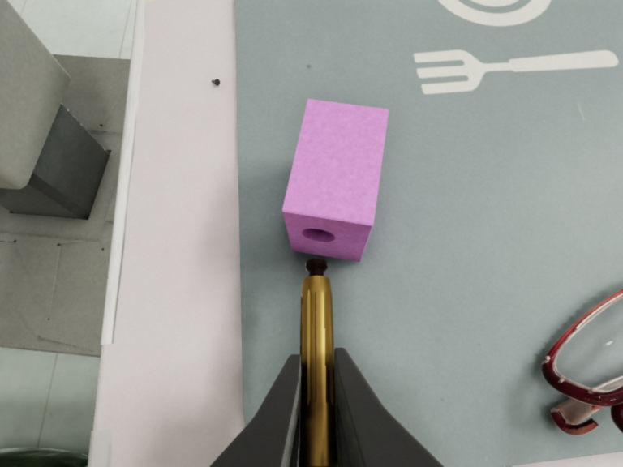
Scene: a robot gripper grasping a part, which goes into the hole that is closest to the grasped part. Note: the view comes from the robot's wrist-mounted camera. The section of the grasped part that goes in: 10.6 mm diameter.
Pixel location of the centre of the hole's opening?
(318, 235)
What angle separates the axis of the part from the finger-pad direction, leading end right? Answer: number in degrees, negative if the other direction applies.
0
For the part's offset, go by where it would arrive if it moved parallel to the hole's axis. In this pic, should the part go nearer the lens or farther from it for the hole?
Farther
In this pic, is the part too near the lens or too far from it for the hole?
Too near
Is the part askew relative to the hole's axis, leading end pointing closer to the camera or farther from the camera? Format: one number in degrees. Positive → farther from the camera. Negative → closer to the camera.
12
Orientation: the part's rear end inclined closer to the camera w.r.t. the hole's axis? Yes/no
yes
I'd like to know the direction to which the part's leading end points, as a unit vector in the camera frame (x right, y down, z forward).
[0.00, -0.85, 0.52]
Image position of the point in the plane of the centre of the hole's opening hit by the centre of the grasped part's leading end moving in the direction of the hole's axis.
(322, 231)
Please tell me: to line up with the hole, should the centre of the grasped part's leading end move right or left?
left
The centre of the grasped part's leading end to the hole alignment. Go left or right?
left
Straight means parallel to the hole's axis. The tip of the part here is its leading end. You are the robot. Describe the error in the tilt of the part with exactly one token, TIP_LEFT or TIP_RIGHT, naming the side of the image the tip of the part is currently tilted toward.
TIP_LEFT
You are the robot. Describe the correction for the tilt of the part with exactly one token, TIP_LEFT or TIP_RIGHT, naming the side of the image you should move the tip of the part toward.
TIP_RIGHT
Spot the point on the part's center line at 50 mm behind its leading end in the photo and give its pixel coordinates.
(318, 421)
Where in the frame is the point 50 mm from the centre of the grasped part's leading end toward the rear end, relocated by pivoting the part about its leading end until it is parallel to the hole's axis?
(287, 418)
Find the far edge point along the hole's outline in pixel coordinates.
(317, 241)
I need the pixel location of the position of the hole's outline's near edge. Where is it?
(319, 229)
